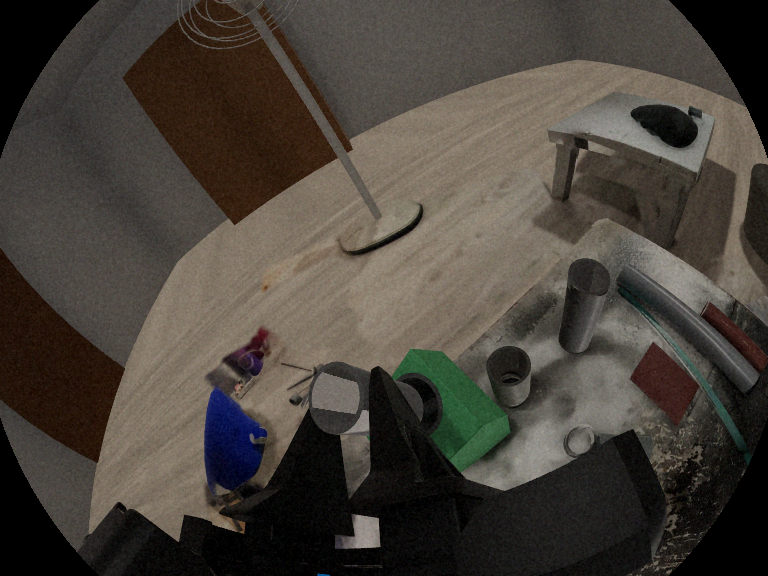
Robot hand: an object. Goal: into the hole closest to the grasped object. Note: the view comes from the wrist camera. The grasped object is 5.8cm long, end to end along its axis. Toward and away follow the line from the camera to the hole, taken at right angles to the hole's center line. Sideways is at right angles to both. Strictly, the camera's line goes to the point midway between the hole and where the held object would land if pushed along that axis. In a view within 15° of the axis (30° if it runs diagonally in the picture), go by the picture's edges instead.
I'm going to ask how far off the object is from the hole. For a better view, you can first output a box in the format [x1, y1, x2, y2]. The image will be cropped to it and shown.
[270, 280, 510, 520]
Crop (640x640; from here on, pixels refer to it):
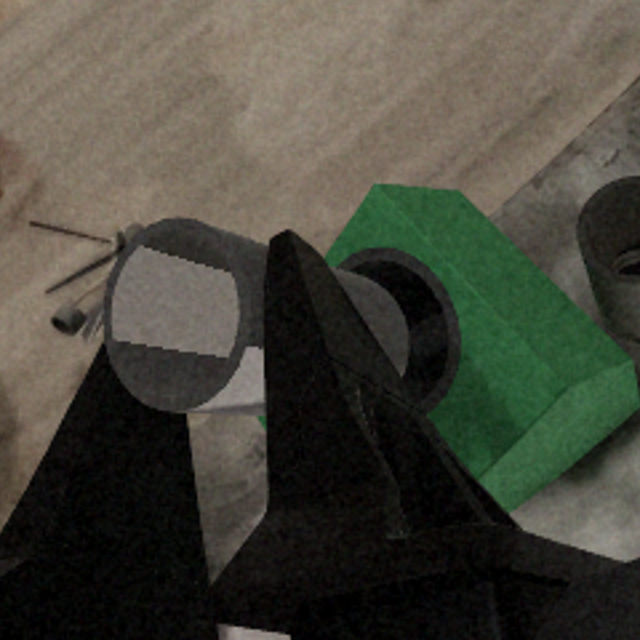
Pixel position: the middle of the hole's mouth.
(382, 335)
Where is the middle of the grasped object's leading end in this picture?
(342, 344)
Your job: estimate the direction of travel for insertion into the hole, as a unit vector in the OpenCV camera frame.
[0.70, 0.22, 0.68]
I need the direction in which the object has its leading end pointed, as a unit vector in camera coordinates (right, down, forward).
[0.54, 0.43, 0.73]
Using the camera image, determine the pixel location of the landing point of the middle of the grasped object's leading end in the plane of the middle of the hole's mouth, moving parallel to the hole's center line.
(389, 337)
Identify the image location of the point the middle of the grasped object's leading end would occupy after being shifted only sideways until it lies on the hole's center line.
(336, 341)
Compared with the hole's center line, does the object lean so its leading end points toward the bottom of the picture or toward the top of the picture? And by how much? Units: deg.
8.3° down
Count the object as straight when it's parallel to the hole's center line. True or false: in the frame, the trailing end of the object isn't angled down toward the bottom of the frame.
True
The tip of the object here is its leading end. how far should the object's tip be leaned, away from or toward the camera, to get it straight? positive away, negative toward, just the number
-13.1°
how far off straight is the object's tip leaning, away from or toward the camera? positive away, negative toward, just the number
+13.1°
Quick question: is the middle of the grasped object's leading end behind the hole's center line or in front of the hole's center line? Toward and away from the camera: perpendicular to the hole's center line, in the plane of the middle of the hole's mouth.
In front
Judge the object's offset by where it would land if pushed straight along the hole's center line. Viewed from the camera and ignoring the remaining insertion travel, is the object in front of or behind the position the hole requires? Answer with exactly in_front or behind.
in_front
